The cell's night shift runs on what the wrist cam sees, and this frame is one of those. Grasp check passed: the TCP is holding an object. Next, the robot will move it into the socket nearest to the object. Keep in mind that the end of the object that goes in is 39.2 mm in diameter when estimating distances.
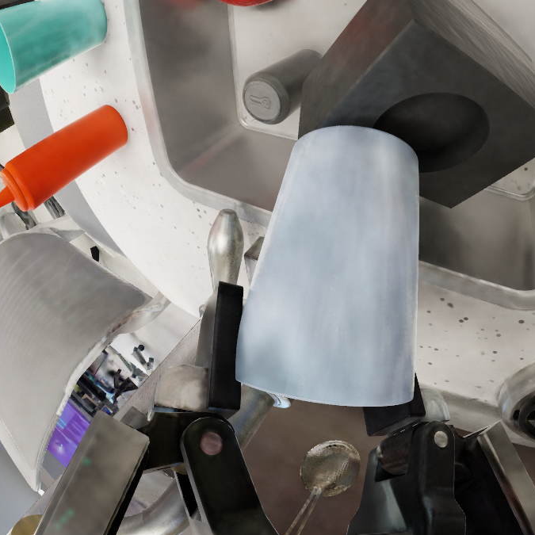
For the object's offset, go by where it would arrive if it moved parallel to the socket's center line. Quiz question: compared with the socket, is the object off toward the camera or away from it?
Toward it
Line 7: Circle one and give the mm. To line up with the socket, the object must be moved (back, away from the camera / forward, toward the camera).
Back, away from the camera, 10.1 mm
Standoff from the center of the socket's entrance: 13.1 mm
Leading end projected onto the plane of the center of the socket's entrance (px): (354, 125)
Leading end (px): (355, 158)
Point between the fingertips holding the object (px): (306, 305)
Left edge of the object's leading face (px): (295, 157)
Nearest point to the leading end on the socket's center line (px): (436, 169)
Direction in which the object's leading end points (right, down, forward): [0.15, -0.92, 0.37]
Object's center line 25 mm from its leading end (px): (345, 239)
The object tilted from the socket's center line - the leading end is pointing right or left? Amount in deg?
8° right
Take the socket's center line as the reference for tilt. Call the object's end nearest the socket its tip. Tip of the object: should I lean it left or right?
Left.
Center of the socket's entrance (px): (430, 137)
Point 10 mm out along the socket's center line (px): (435, 161)
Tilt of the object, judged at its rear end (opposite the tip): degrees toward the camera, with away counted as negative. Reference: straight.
-8°
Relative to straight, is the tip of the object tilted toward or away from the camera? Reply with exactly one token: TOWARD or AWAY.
TOWARD
